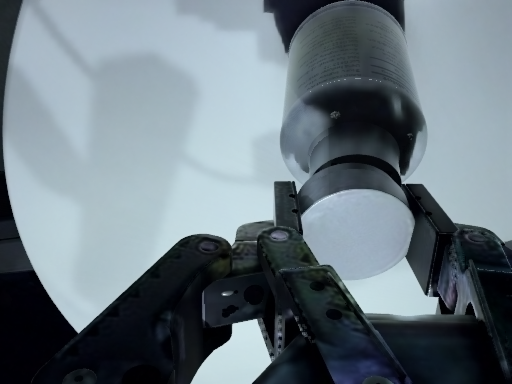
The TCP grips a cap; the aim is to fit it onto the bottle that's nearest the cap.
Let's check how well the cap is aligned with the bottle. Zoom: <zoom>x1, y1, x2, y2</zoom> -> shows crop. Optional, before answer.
<zoom>230, 70, 450, 290</zoom>
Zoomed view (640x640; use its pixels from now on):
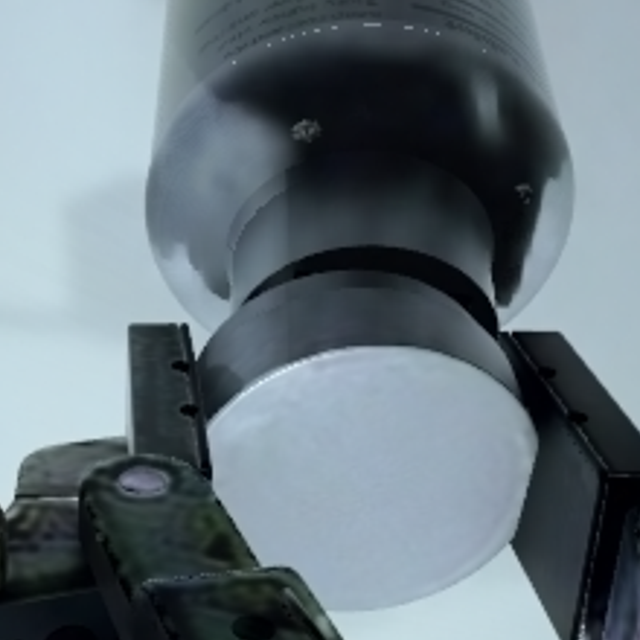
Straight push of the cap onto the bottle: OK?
Not yet. Swing the cap's rear end 6.4 degrees left and 8.4 degrees away from the camera, pivoting on its leading end. Move the cap 3.0 mm right and 2.7 mm toward the camera. Then guide it straight on.
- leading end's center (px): [339, 398]
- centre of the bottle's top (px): [362, 345]
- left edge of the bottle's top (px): [228, 352]
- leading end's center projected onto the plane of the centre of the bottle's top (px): [338, 362]
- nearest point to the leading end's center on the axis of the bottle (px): [364, 381]
